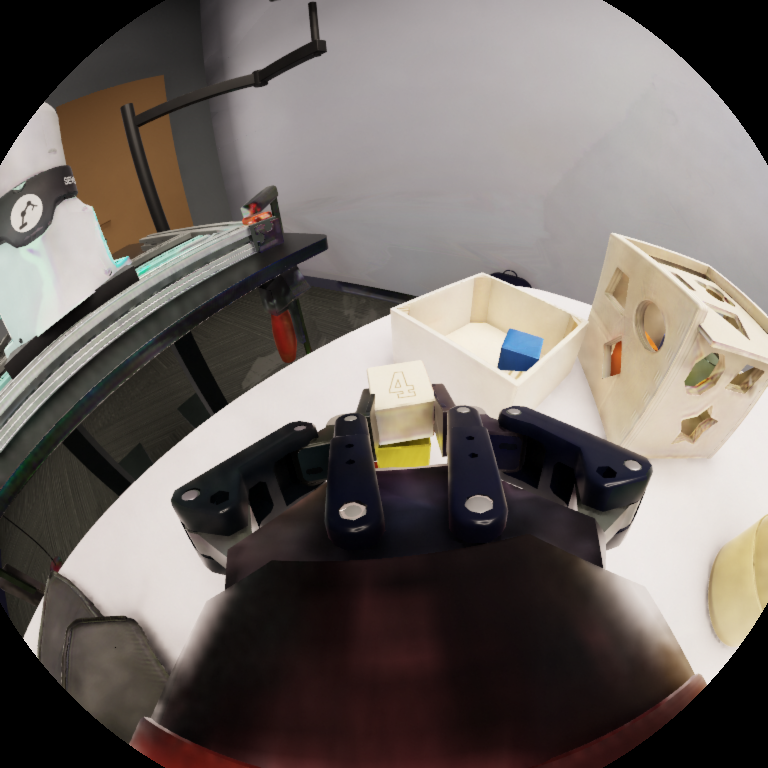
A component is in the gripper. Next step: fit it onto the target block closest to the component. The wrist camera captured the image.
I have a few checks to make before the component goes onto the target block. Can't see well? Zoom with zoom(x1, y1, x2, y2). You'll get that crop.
zoom(350, 350, 470, 470)
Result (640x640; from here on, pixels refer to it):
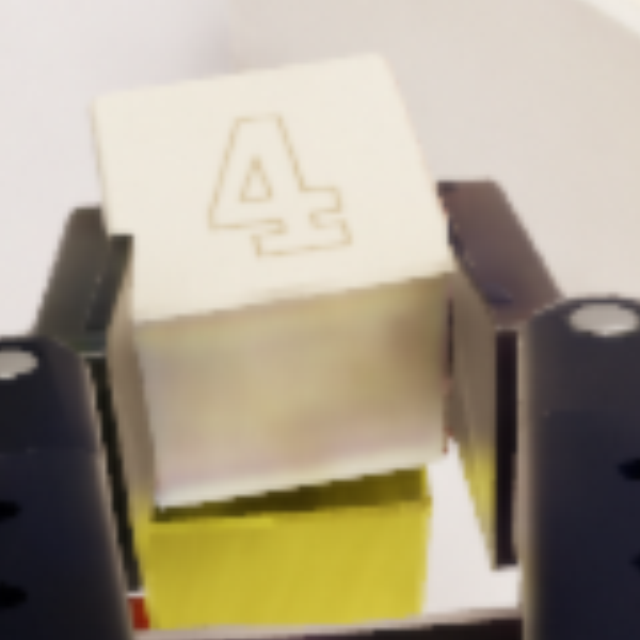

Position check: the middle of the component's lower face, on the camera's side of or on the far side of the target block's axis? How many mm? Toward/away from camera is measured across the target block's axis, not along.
0 mm

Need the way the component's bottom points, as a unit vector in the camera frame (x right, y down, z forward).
[0.09, 0.72, 0.69]

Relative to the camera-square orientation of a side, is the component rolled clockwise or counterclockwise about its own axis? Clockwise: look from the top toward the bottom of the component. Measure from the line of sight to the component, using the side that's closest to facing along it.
counterclockwise

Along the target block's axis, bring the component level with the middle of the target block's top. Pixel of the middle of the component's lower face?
[278, 404]

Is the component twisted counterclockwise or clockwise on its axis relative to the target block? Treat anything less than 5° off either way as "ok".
counterclockwise

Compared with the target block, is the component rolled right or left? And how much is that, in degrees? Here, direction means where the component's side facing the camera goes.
right, 6°

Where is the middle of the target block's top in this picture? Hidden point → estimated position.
[273, 402]

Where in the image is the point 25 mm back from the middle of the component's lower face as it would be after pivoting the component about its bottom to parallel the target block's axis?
[269, 197]

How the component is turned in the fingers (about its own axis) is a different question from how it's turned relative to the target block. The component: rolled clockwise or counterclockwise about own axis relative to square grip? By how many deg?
counterclockwise, 7°

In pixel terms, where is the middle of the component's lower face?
[277, 374]
